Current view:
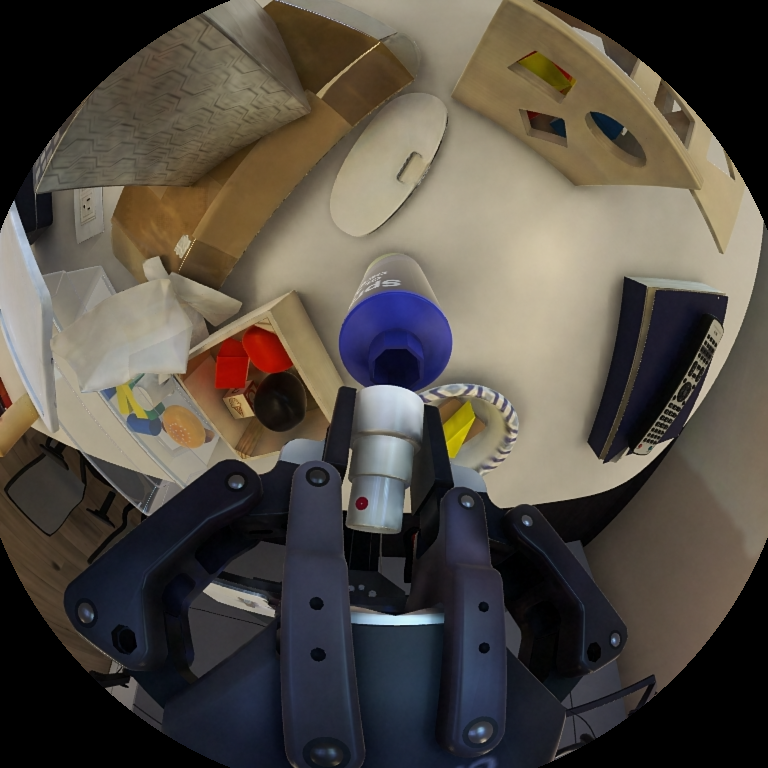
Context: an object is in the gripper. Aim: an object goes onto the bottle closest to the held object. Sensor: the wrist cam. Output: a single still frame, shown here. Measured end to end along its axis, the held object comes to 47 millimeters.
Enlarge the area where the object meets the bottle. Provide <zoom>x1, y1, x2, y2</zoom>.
<zoom>270, 340, 530, 600</zoom>
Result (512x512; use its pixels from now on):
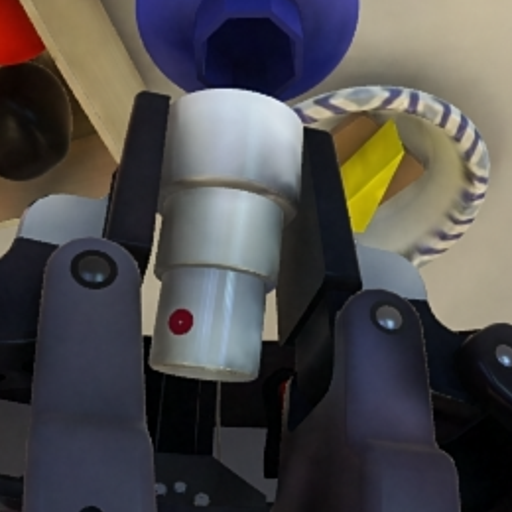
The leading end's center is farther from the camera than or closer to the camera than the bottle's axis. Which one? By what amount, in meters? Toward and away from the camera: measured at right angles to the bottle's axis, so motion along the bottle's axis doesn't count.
Farther, 0.0113 m
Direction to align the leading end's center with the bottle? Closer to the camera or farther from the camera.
Closer
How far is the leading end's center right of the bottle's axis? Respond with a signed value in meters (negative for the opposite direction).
-0.0031
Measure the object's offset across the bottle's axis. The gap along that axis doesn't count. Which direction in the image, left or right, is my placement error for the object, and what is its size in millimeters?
Left, 3.1 mm
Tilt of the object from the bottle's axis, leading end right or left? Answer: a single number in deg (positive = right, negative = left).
4.6
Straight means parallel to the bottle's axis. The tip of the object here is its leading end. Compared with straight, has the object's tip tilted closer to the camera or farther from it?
Closer to the camera.
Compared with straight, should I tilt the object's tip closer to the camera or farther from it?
Farther from the camera.
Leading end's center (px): (233, 128)
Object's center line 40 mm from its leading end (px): (210, 335)
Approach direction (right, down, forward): [0.03, -0.54, 0.84]
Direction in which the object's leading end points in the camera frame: [0.10, -0.81, 0.58]
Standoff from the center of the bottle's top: 0.0067 m
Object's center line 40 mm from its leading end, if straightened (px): (228, 297)
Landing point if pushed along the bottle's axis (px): (233, 108)
